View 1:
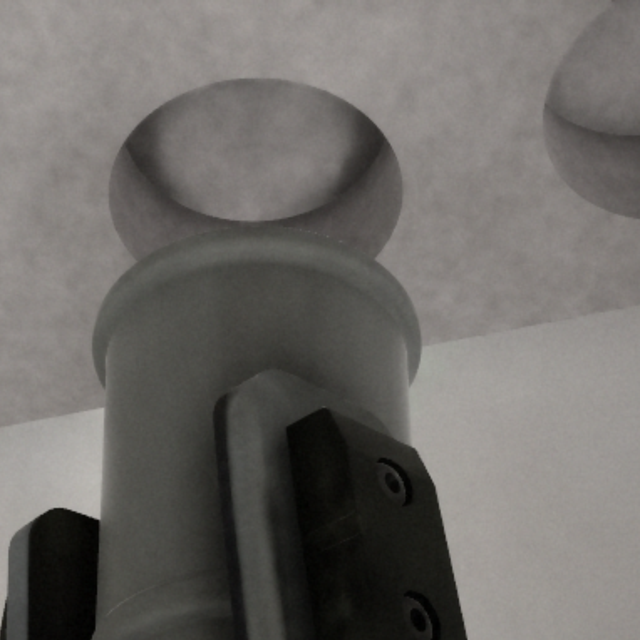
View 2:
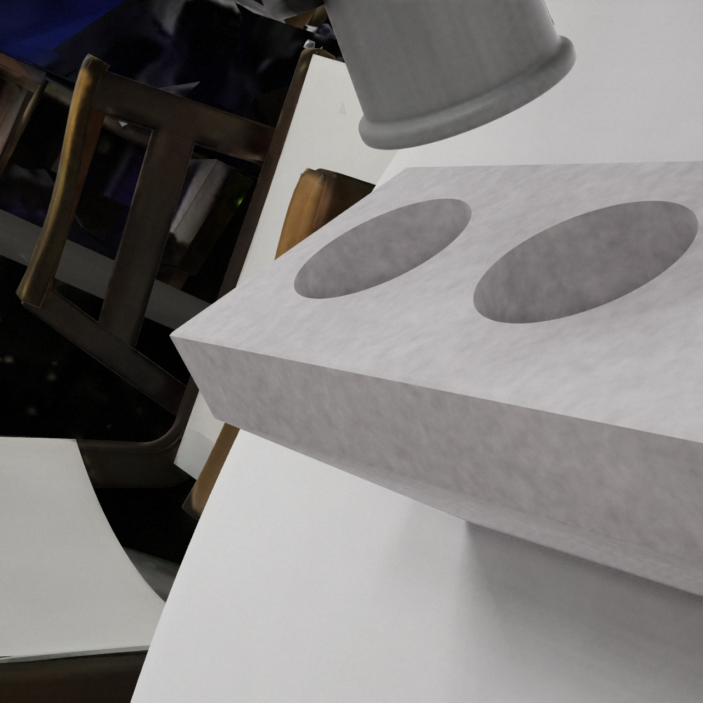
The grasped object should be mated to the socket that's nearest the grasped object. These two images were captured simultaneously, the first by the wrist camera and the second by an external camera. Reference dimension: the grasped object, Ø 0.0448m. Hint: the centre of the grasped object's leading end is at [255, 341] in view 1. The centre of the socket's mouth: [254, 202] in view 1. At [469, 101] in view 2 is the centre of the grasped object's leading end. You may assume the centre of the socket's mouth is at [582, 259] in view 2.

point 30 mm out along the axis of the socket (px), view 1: [255, 328]
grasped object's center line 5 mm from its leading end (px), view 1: [255, 367]
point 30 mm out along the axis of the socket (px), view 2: [532, 132]
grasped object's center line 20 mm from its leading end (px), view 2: [432, 6]
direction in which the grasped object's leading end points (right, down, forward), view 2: [0.39, 0.83, 0.39]
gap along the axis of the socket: 42 mm
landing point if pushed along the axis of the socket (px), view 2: [544, 282]
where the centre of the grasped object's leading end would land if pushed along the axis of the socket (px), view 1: [253, 155]
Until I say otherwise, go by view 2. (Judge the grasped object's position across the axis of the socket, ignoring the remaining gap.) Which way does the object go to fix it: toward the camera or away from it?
Away from the camera, 4 mm.
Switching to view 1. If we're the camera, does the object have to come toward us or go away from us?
away from us
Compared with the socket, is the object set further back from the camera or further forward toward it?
Further forward
